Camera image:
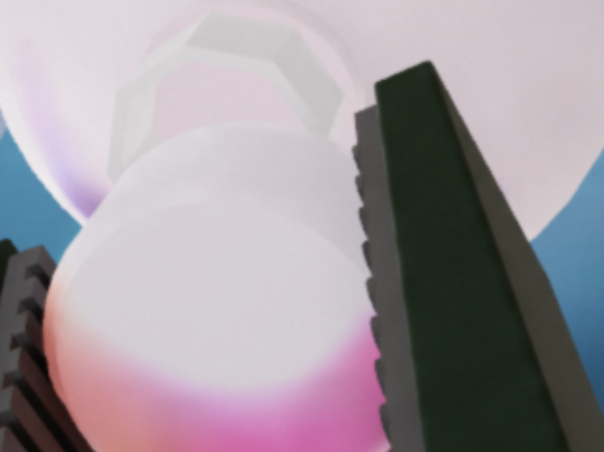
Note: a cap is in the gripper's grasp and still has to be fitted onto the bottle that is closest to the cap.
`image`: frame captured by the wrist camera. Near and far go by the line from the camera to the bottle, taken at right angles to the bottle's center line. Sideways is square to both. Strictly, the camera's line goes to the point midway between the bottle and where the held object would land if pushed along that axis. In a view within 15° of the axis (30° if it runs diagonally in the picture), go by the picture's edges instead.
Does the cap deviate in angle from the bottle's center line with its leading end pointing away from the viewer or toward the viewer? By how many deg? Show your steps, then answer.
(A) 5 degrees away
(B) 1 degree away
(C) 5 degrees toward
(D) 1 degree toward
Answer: Leading end at [255, 277]
10 mm back along its center line: [236, 324]
If it were straight, that would be at [230, 334]
The difference has a component of 10.3 px toward the viewer
At about 11.77 px/mm, that's 10.3 / 11.77 = 0.9 mm
Its tail end leans asin(0.9 / 10) = 5° that way, so its leading end points away from the viewer
So: A
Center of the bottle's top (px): [215, 154]
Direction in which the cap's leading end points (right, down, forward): [0.21, -0.18, 0.96]
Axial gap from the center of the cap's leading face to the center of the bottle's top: 24.9 mm
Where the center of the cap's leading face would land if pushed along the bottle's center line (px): [302, 167]
